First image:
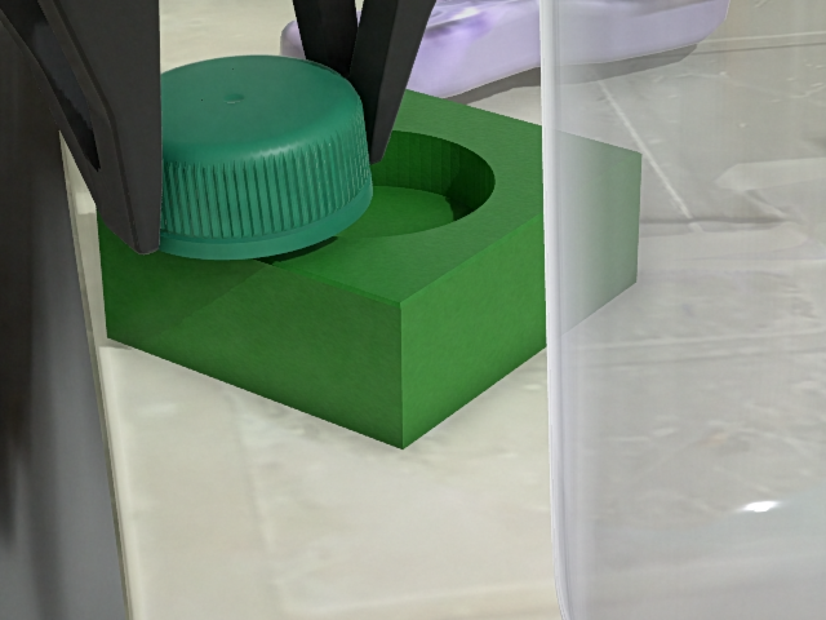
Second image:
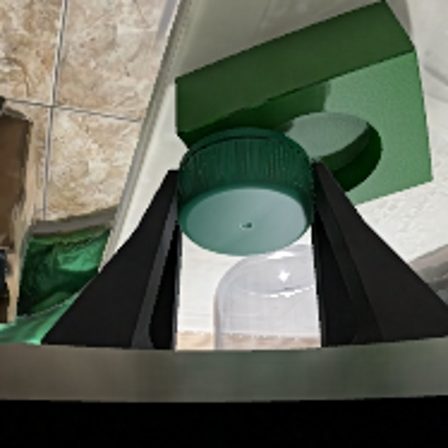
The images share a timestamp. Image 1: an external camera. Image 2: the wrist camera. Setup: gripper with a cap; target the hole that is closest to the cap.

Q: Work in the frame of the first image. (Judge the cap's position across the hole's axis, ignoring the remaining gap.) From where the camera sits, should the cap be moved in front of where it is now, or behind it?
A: behind
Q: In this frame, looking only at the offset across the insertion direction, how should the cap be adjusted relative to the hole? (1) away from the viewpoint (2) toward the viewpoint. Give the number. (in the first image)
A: 1
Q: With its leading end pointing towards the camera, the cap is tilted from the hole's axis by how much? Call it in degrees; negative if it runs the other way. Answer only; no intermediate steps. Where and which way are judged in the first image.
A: -1
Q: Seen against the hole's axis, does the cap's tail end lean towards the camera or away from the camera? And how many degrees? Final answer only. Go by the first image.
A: Towards, 1°
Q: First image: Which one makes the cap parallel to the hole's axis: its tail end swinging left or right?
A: Right
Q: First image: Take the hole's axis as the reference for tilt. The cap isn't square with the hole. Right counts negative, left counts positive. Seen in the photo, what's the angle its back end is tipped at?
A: 3°
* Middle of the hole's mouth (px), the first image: (366, 180)
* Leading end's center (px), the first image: (247, 199)
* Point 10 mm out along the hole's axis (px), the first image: (365, 128)
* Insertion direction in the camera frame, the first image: [0.01, 0.88, 0.47]
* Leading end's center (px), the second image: (245, 175)
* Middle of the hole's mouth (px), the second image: (316, 162)
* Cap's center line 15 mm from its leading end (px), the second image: (246, 213)
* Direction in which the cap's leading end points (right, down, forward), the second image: [0.02, -0.79, 0.61]
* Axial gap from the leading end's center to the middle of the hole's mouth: 3 mm
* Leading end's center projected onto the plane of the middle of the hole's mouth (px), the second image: (244, 169)
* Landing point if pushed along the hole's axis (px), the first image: (248, 213)
